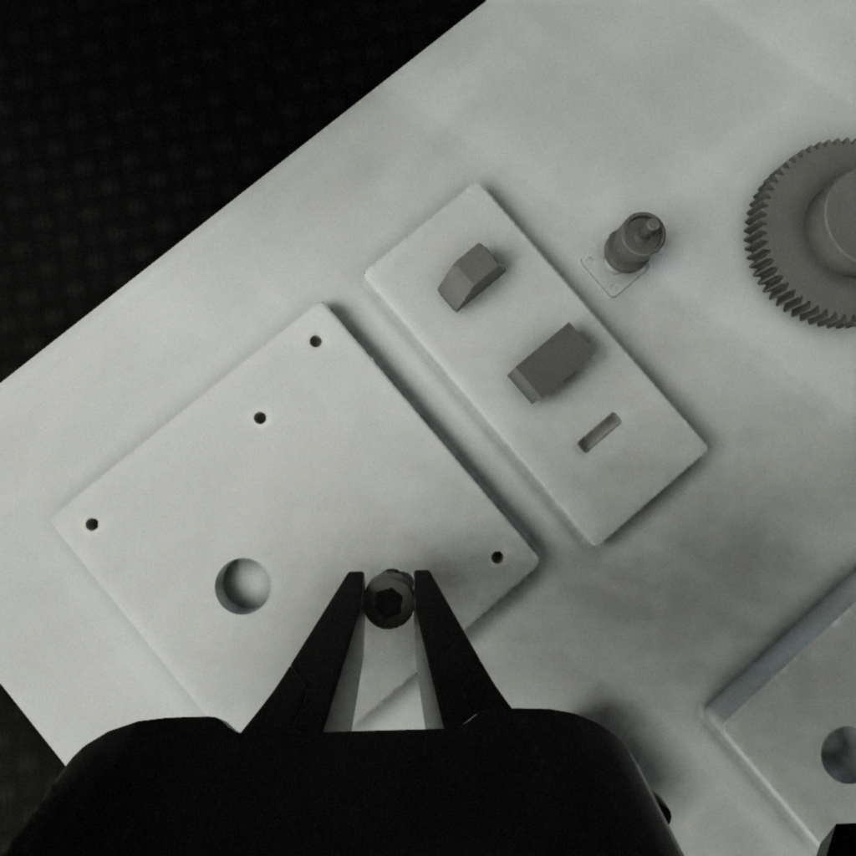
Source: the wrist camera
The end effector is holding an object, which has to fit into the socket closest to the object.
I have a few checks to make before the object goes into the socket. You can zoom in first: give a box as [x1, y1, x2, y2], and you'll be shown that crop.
[350, 520, 450, 620]
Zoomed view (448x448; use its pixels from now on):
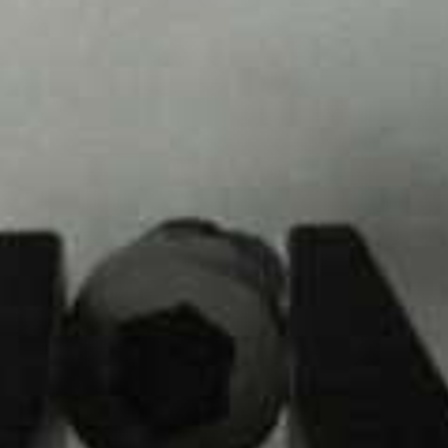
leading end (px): (185, 279)
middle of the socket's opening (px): (227, 294)
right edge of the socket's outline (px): (291, 294)
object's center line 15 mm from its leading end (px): (179, 324)
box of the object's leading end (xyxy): [122, 216, 248, 343]
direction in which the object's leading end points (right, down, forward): [-0.04, 0.08, 1.00]
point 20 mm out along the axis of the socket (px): (220, 357)

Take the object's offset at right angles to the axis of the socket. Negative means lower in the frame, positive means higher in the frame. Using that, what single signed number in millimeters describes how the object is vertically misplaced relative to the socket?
+3.1 mm

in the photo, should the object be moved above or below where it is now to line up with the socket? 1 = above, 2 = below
2

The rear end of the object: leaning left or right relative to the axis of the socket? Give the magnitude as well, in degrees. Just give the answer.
1° right
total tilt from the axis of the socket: 1°
